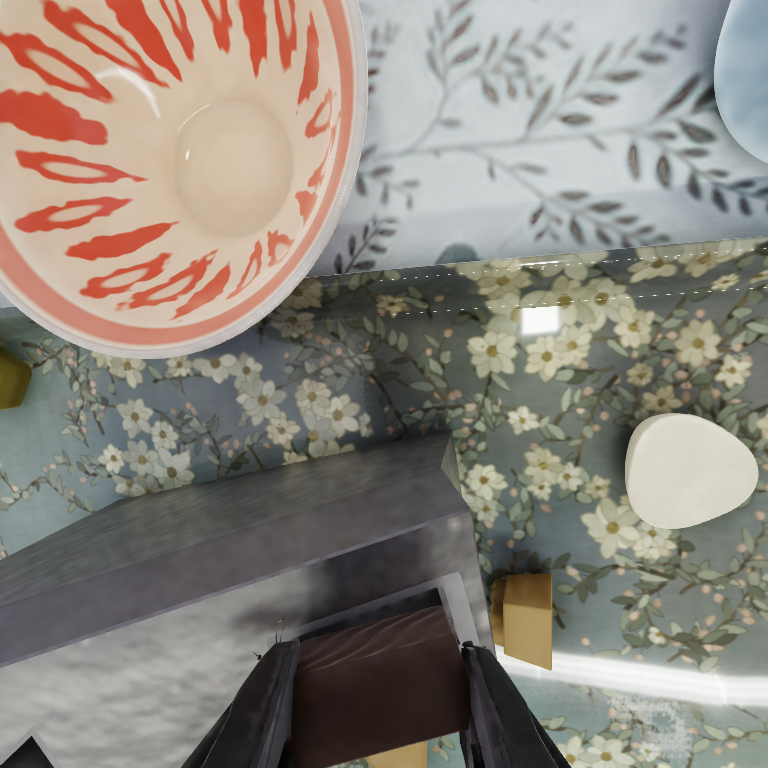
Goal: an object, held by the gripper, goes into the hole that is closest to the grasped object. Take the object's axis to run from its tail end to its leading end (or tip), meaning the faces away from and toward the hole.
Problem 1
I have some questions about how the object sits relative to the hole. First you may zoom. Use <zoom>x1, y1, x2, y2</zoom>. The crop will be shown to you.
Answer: <zoom>220, 438, 550, 768</zoom>
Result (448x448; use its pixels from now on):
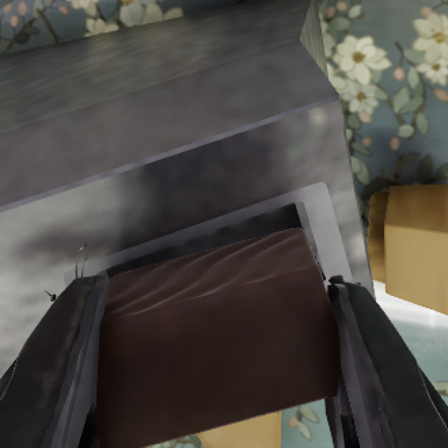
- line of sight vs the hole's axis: 47.4°
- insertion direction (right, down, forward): [-0.22, -0.29, 0.93]
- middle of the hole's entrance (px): [213, 278]
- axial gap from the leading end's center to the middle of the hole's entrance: 5 mm
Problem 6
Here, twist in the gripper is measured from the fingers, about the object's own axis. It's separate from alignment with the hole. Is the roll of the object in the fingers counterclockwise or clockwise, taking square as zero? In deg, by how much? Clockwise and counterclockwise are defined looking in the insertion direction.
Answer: counterclockwise, 15.5°
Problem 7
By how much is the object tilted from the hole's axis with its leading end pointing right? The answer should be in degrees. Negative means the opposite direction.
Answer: 6.4
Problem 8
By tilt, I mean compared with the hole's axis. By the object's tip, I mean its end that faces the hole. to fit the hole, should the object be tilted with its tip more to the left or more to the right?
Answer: left
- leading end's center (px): [217, 295]
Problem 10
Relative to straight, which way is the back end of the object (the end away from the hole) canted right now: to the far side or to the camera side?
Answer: Camera side
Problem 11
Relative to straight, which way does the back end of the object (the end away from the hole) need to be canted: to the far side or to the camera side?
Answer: Far side
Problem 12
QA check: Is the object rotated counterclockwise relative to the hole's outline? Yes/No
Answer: No
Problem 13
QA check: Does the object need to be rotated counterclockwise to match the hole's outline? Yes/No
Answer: Yes
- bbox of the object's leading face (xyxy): [115, 225, 325, 368]
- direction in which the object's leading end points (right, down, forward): [0.00, 0.16, 0.99]
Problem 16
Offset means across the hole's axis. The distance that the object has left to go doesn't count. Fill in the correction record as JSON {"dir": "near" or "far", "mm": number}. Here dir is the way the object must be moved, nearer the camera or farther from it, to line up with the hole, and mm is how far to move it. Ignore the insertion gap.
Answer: {"dir": "far", "mm": 2}
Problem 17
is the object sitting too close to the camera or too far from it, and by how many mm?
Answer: too close to the camera, 2 mm
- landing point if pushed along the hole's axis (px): [210, 270]
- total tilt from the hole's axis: 29.5°
